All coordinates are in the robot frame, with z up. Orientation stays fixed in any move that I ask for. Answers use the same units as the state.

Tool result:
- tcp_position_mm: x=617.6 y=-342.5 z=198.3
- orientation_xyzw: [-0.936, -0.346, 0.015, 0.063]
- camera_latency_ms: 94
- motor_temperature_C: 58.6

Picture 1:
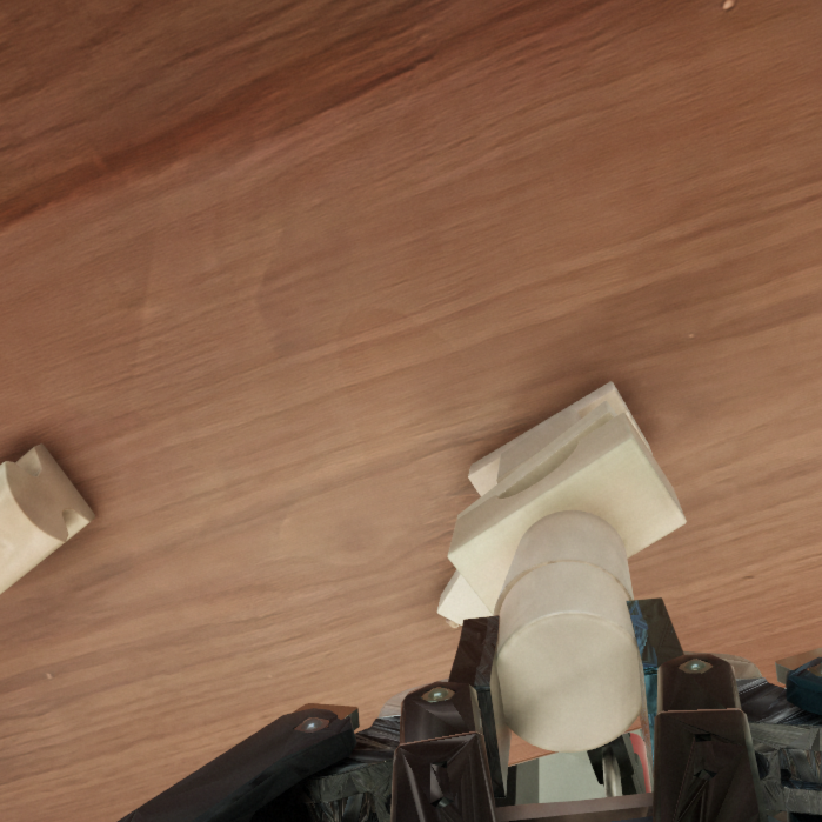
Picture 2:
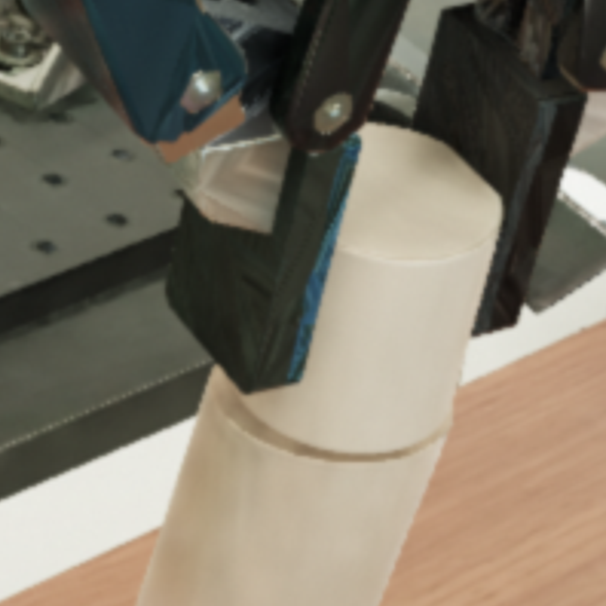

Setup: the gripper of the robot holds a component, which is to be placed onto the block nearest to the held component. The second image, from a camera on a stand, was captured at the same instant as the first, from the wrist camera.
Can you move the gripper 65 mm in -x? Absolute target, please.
x=552.6 y=-342.5 z=198.3

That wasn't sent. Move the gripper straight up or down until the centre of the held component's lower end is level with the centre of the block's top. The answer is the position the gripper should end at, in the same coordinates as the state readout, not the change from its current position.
x=617.6 y=-342.5 z=195.7

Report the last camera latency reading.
94 ms
